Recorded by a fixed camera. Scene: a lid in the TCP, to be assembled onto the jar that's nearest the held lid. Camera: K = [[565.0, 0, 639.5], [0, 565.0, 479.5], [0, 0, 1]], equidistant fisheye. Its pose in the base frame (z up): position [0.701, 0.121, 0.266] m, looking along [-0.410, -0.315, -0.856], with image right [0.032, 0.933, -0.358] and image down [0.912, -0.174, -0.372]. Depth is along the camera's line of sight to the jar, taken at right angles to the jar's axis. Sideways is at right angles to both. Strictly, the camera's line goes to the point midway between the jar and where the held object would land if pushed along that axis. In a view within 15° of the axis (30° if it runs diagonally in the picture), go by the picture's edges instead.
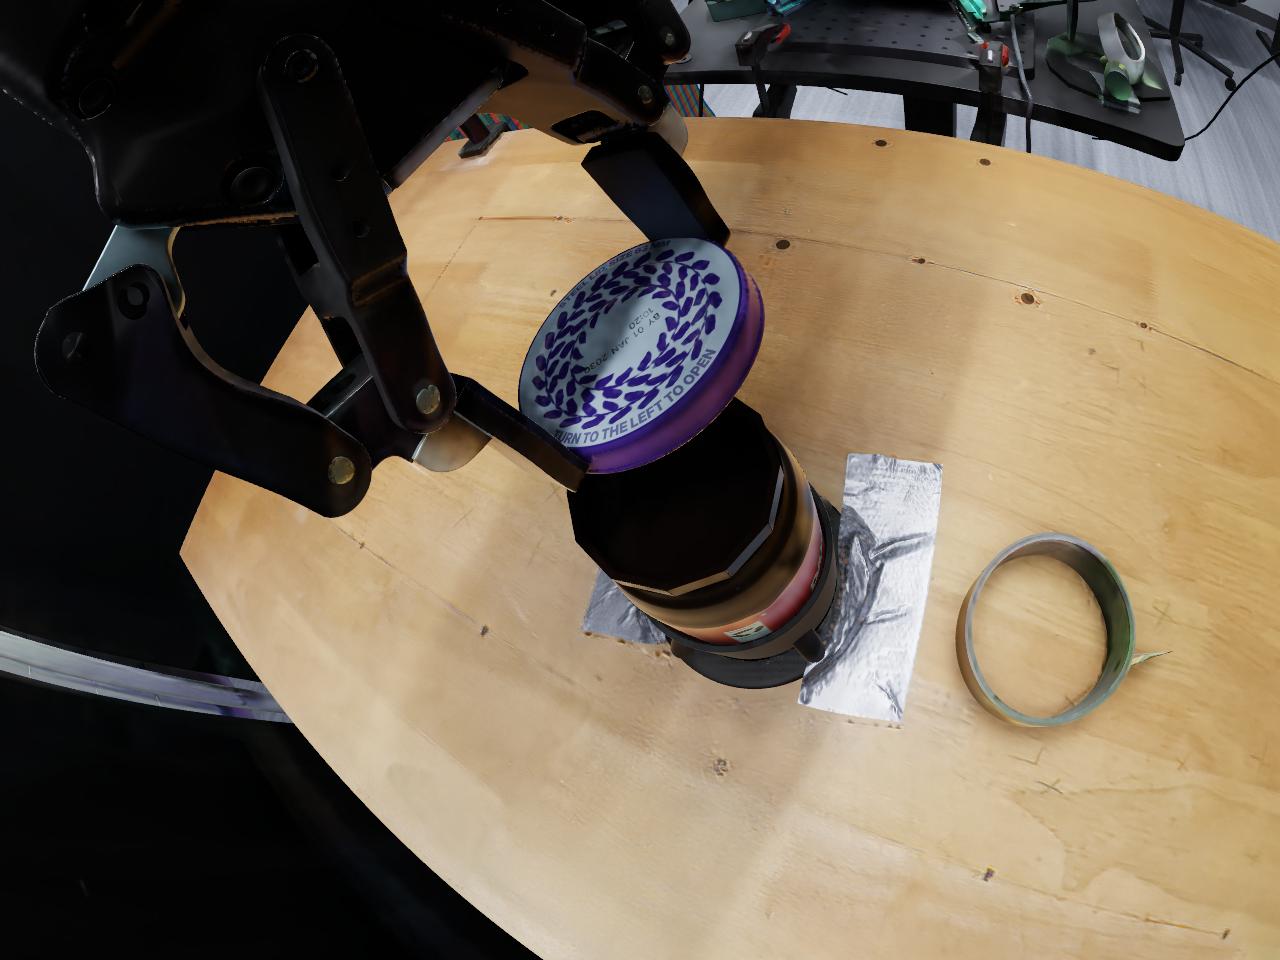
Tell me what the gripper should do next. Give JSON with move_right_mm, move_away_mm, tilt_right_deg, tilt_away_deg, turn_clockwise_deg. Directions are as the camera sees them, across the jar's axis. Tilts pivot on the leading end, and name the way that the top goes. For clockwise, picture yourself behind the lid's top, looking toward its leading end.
{"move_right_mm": -13.3, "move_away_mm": -18.7, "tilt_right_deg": 7, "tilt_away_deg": -11, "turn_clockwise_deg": 0}

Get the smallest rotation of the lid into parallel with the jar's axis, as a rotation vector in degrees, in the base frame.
[-11, 7, 0]

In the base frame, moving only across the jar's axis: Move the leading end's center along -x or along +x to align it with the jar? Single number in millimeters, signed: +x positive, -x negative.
22.8

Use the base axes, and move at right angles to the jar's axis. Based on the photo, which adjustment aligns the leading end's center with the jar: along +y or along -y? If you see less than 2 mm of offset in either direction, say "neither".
-y

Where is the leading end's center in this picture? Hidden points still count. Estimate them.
(640, 353)

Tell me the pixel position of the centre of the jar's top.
(667, 478)

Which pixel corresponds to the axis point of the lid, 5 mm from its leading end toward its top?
(629, 341)

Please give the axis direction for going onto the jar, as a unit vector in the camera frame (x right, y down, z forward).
[0.36, 0.37, 0.86]

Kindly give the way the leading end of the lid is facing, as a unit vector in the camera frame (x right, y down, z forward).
[0.54, 0.43, 0.73]

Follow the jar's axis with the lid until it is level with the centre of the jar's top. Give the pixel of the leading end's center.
(672, 403)
